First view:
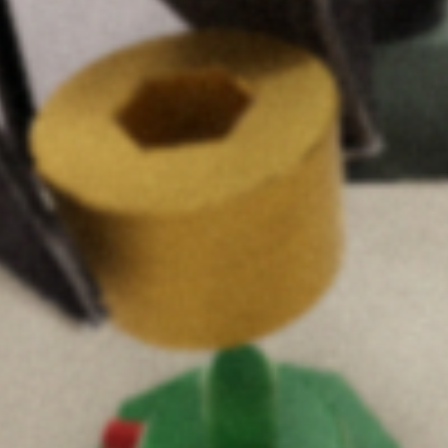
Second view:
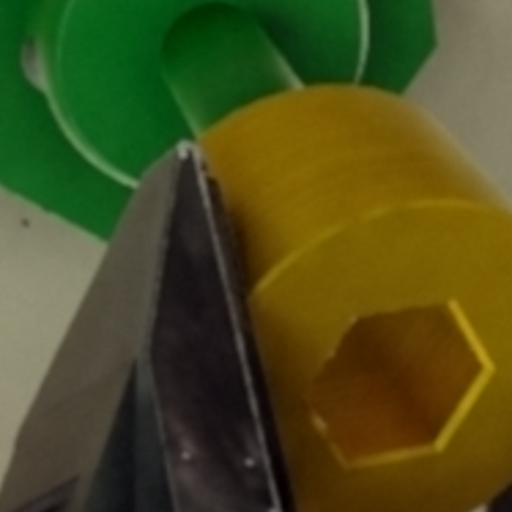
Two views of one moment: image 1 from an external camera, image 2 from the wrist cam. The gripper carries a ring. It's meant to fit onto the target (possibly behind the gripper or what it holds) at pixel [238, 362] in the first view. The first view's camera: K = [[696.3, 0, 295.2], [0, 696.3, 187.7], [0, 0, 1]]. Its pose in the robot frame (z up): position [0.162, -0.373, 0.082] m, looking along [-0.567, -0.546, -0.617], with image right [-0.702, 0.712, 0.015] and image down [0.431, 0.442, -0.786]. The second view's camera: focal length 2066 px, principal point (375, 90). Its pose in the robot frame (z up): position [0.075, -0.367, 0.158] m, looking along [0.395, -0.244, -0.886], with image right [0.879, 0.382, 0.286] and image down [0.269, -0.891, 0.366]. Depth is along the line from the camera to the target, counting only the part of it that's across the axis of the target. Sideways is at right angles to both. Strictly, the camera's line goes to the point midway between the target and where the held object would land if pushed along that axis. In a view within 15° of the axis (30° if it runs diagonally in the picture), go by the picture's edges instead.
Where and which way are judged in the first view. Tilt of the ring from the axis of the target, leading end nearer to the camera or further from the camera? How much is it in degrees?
2.7° further

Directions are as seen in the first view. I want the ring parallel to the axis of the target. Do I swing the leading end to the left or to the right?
Left

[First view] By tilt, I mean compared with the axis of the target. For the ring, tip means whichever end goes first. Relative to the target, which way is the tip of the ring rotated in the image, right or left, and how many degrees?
Right, 6.2 degrees

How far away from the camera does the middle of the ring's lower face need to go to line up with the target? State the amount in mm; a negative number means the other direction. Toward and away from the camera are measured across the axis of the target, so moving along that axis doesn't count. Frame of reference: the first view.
-1.9

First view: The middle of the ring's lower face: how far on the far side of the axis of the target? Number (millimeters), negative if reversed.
1.9

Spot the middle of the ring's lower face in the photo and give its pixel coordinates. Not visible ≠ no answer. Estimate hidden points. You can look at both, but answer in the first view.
(216, 244)

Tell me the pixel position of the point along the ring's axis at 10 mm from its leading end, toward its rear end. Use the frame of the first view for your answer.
(199, 168)

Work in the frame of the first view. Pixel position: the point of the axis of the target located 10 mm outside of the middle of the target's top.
(235, 301)

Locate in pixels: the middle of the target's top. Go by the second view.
(261, 131)

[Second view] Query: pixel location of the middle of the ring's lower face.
(305, 253)

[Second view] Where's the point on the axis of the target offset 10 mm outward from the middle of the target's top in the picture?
(294, 184)

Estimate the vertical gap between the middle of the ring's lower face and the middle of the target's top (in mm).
16.5

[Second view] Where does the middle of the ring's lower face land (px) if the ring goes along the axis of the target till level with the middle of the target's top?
(249, 159)

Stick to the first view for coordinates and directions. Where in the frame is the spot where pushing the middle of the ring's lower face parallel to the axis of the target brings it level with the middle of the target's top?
(224, 350)
